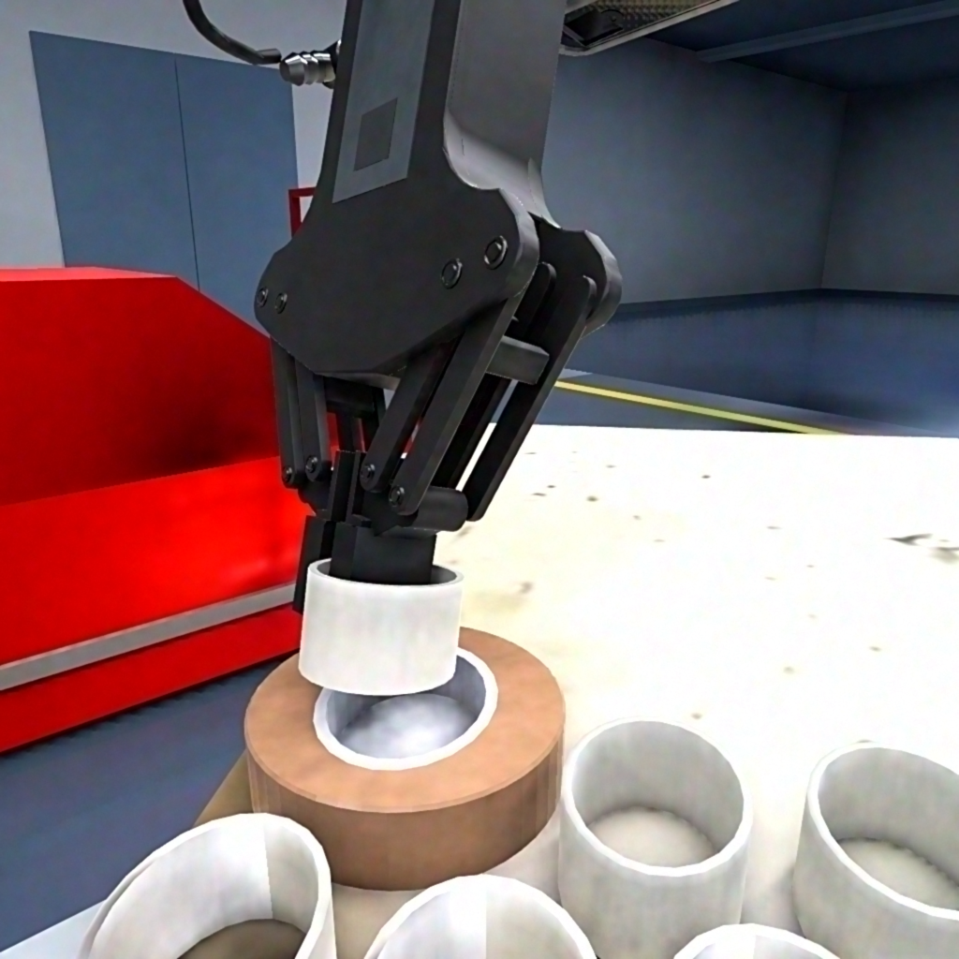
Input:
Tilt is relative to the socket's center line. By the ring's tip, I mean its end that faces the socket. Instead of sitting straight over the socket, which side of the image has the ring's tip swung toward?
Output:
Left

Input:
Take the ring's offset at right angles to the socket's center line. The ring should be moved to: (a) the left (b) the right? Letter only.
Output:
b

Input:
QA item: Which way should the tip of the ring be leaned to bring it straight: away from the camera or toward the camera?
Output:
The tip should be leaned 15° away from the camera.

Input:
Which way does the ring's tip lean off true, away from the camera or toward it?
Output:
Toward

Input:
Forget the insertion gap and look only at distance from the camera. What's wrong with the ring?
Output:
Too far from the camera.

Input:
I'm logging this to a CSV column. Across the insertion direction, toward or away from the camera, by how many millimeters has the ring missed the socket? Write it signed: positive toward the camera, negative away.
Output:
-2.5
